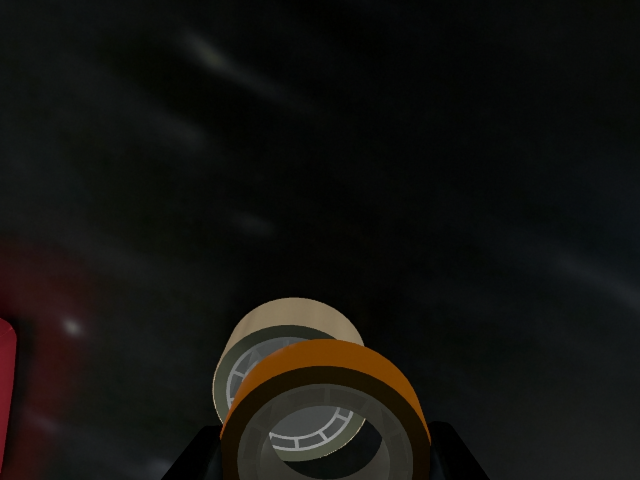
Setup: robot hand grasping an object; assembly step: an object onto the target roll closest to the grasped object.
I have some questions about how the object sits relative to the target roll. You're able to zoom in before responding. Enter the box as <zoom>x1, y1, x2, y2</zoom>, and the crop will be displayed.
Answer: <zoom>180, 100, 560, 480</zoom>
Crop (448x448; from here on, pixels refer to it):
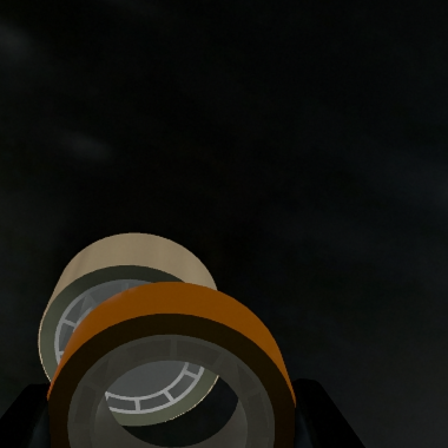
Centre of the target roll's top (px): (130, 349)
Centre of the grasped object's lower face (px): (172, 387)
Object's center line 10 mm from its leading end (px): (170, 421)
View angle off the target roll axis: 34°
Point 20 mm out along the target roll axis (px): (121, 411)
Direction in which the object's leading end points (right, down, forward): [0.03, -0.19, 0.98]
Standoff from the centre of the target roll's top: 20 mm
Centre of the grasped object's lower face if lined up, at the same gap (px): (121, 409)
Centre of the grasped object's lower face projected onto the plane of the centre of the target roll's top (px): (173, 329)
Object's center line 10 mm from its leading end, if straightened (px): (170, 426)
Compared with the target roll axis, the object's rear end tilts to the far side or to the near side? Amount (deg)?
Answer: 5° to the near side
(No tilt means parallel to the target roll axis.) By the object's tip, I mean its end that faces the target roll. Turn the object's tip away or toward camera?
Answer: toward
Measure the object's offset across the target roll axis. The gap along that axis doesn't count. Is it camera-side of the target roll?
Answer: Yes.
